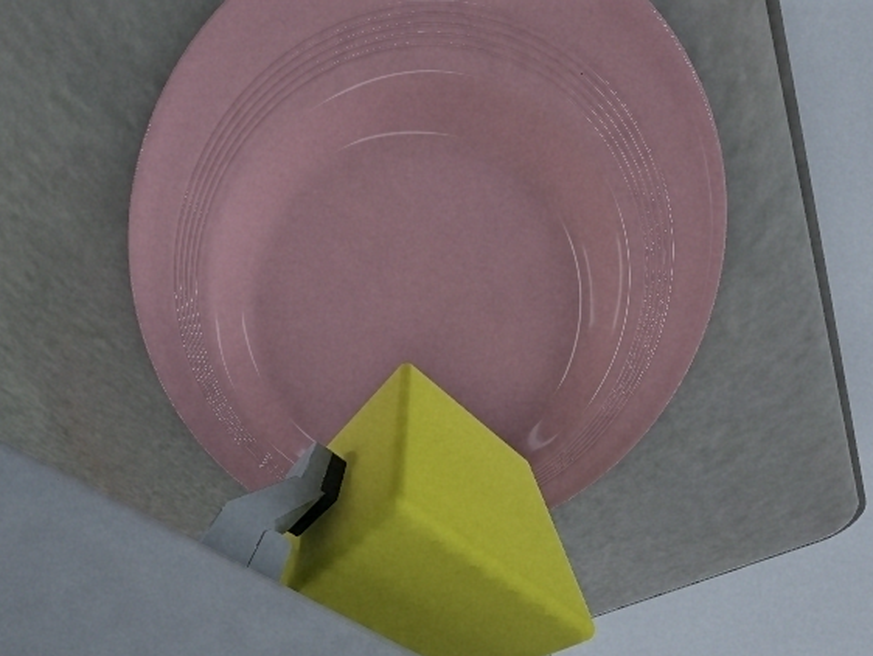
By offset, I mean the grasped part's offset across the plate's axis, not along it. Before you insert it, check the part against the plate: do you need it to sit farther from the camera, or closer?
Closer

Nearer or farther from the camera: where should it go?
nearer

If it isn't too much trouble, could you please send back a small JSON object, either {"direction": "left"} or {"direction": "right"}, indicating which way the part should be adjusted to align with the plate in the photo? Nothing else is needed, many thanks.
{"direction": "right"}

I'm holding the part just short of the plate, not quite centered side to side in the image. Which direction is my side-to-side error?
Leftward.

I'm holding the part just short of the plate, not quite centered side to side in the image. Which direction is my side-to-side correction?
Rightward.

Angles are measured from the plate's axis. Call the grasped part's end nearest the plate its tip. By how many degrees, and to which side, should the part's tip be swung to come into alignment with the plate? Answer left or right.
2 degrees, left

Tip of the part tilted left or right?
Right
